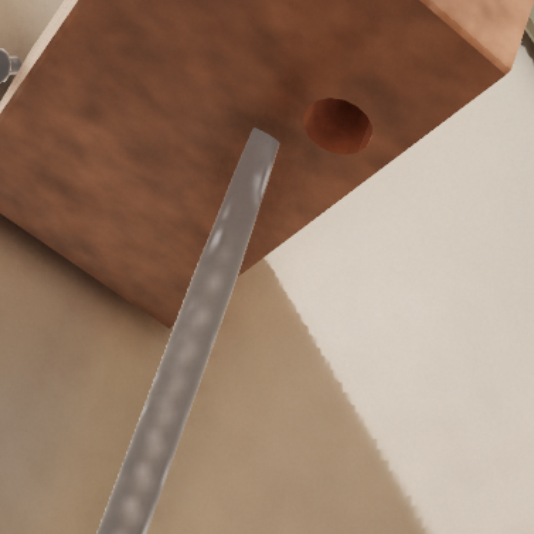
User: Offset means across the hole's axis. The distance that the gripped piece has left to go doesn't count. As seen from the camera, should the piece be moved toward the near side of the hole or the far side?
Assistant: near
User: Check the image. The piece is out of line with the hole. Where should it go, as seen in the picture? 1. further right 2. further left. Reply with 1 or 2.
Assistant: 1
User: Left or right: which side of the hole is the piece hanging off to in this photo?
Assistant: left
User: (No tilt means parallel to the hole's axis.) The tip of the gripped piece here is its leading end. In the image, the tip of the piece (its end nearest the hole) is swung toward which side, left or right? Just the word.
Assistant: left
